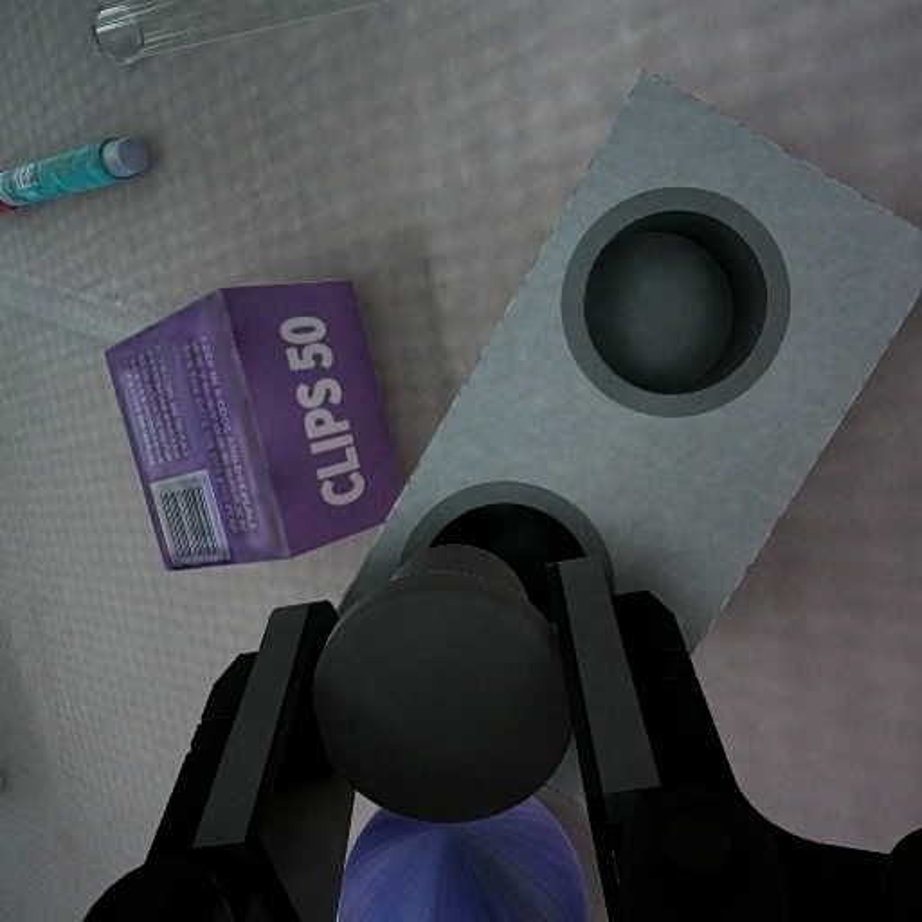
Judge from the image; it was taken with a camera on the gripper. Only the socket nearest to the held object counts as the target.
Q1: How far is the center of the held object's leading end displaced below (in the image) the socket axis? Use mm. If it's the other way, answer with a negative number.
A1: +3
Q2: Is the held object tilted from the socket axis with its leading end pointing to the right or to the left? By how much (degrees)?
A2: Right, 1°
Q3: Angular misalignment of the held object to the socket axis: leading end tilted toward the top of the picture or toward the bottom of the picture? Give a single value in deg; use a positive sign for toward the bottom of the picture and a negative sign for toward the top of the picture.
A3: -9
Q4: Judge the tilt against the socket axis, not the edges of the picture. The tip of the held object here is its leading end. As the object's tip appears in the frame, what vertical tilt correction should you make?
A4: Tip tilted down
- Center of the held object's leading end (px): (456, 610)
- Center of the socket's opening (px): (505, 589)
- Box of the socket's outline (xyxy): [417, 503, 592, 674]
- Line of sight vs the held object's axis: 25°
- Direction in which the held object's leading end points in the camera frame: [0.06, -0.25, 0.97]
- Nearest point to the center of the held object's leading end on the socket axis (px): (505, 593)
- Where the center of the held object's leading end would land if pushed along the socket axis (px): (457, 606)
